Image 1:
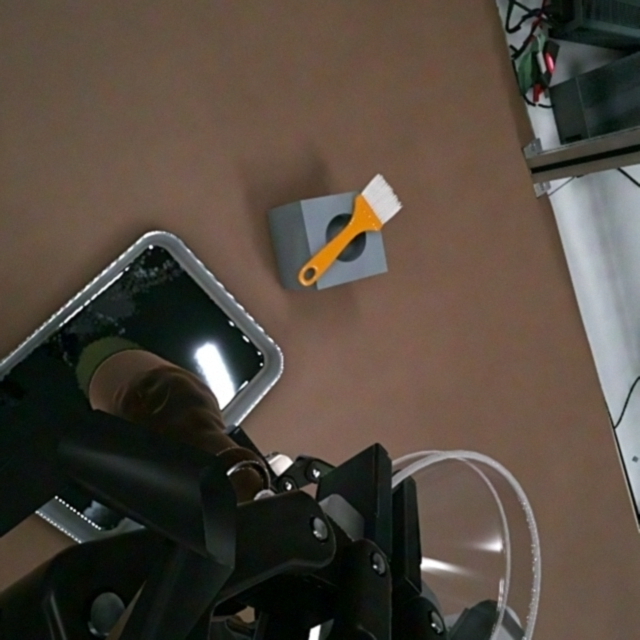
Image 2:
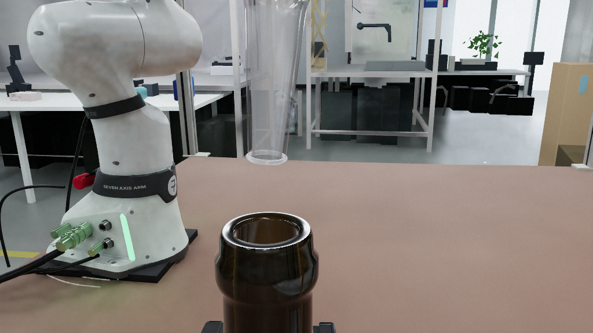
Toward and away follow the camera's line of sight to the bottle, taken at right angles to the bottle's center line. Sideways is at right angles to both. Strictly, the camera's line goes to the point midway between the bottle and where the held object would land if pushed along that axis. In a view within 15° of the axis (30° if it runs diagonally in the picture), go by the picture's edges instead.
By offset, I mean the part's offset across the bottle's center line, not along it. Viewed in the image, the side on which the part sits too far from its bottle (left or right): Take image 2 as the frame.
Right

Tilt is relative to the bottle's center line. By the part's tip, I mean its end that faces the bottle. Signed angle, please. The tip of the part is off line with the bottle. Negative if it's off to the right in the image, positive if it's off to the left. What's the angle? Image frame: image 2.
4.7°

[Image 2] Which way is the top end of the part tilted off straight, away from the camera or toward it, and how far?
Toward the camera, 1.6 degrees
